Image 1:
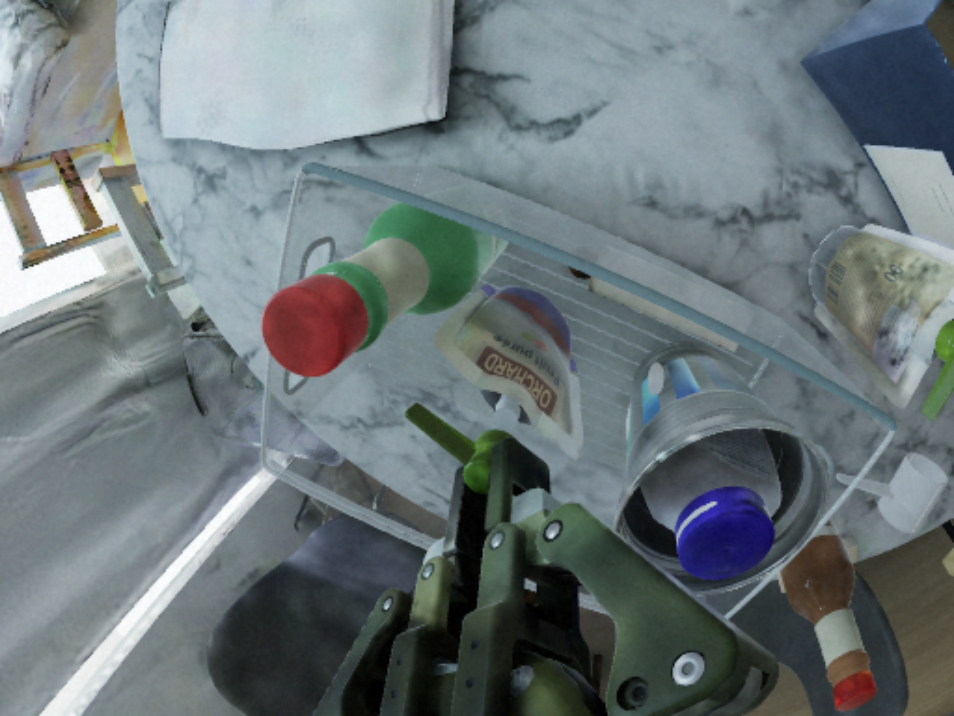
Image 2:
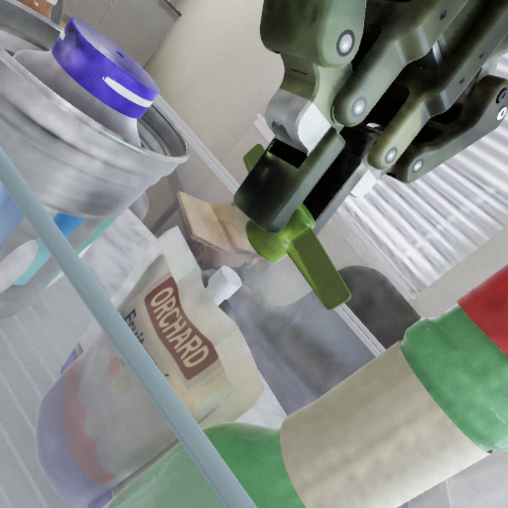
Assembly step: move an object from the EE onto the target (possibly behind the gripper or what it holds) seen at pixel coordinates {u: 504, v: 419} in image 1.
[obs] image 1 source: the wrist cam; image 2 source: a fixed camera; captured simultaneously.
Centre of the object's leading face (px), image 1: (500, 449)
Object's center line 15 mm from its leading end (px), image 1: (487, 470)
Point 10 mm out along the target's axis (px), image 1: (500, 433)
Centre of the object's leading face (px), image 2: (258, 244)
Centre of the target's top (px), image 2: (232, 275)
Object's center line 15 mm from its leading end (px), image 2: (291, 219)
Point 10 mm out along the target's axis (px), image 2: (250, 257)
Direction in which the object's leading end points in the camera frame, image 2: [-0.74, 0.55, 0.39]
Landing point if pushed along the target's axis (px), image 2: (232, 270)
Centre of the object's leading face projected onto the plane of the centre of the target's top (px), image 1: (507, 428)
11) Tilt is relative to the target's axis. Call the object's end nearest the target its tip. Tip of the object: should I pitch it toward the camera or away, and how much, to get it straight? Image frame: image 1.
Toward, 4°
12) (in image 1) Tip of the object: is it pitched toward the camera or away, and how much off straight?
Away, 4°
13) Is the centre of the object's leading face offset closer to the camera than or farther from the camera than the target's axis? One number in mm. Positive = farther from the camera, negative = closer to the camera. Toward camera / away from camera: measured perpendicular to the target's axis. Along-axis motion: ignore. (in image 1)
3.5
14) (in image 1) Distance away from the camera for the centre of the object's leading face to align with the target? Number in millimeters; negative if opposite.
-3.5
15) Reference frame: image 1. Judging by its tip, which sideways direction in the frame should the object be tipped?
Left
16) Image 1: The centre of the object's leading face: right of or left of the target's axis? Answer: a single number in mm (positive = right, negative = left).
1.8
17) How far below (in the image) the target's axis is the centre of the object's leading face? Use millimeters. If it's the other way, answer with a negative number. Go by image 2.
-1.4
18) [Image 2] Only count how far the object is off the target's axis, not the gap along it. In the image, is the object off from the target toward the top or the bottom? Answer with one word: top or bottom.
top
